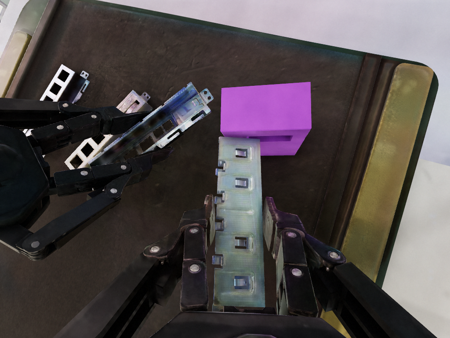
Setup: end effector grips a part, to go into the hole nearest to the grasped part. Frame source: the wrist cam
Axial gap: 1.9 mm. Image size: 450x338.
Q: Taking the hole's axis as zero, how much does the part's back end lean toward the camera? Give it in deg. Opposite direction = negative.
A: 12
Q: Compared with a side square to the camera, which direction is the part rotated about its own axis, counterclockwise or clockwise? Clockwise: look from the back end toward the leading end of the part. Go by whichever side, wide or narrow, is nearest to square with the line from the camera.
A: Clockwise
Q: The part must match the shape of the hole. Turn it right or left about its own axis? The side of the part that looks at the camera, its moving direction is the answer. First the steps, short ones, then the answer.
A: Across its leading end, its midline runs from [218, 139] to [258, 141]
Matched to the hole, that would run from [219, 141] to [258, 139]
So it's rolled about 14° right
Answer: Left
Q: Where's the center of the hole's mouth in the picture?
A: [269, 138]
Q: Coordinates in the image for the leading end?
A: [238, 140]
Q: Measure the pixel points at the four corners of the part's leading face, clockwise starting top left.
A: [218, 134], [260, 137], [256, 145], [218, 143]
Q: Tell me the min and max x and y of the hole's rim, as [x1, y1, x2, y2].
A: [246, 135, 293, 142]
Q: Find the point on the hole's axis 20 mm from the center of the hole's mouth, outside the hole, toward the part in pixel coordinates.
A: [269, 163]
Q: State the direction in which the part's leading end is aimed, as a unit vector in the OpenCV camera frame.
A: [0.04, -0.95, 0.32]
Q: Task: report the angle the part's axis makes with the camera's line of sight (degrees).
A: 64°
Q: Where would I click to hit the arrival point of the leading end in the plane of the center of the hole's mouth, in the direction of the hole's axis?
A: [238, 138]
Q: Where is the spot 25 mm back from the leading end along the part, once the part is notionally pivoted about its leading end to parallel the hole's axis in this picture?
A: [238, 171]
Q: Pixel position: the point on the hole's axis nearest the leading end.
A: [269, 141]
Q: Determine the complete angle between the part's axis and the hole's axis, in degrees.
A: 12°
